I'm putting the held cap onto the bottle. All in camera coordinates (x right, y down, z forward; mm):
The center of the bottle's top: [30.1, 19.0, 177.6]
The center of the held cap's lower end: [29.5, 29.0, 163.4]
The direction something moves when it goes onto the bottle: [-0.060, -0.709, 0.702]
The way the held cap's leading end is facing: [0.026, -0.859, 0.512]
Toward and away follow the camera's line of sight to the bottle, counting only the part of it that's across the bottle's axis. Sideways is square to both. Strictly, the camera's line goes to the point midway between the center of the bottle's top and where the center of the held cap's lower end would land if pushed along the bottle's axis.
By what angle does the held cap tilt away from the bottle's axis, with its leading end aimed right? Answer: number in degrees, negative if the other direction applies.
+8
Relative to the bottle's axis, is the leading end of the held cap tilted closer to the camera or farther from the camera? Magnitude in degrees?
closer, 12°
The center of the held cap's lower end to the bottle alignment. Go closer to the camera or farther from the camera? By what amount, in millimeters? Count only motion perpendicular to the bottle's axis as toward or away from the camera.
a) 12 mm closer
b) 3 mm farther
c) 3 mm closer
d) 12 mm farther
b
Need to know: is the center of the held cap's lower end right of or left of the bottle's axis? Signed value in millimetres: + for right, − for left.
-1
